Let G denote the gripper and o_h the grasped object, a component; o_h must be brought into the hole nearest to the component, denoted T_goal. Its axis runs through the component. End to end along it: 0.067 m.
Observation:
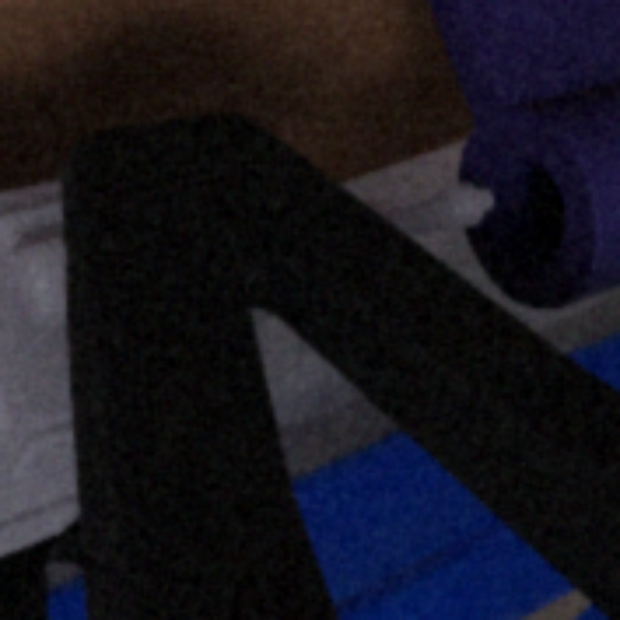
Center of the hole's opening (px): [523, 209]
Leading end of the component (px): [485, 198]
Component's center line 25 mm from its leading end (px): [281, 257]
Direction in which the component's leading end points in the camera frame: [0.66, -0.14, 0.74]
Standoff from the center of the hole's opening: 2.0 mm
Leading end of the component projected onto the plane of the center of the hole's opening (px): [501, 194]
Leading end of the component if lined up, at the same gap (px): [508, 214]
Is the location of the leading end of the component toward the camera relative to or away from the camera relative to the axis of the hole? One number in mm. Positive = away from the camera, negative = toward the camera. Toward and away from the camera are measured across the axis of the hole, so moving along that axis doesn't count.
+2.7
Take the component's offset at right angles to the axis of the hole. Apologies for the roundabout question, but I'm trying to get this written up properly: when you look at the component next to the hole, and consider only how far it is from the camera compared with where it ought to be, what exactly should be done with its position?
Move it closer to the camera
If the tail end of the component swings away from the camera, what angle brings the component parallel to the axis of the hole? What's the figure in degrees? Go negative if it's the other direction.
+5
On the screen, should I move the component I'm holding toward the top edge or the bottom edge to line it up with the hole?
bottom
